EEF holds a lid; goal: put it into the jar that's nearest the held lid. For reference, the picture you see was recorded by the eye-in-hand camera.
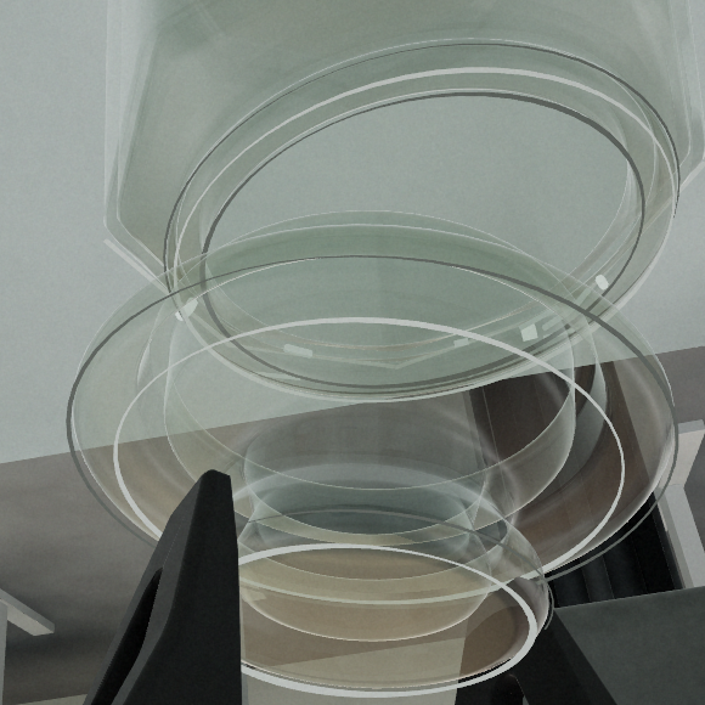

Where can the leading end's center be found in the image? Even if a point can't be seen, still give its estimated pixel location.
[368, 375]

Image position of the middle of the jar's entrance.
[419, 269]

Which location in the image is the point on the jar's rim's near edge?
[398, 99]

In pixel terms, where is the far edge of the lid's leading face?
[390, 492]

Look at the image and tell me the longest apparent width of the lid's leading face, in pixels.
440 px

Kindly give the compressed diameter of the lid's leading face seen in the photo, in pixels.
285 px

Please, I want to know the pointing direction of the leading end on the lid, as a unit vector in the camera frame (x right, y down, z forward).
[0.08, -0.81, 0.58]

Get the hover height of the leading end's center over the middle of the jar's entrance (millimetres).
22.3 mm

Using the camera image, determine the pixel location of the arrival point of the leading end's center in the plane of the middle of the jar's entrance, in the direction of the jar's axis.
[352, 277]

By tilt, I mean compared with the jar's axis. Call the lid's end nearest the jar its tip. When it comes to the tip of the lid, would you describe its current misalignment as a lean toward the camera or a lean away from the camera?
Away

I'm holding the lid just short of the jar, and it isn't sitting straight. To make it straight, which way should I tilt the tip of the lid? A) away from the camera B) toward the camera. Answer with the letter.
B

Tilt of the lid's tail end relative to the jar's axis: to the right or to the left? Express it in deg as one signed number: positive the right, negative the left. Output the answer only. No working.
-8.4

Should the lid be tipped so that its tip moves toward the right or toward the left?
Its tip should move toward the left.

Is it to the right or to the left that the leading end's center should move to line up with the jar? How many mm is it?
right, 12.5 mm
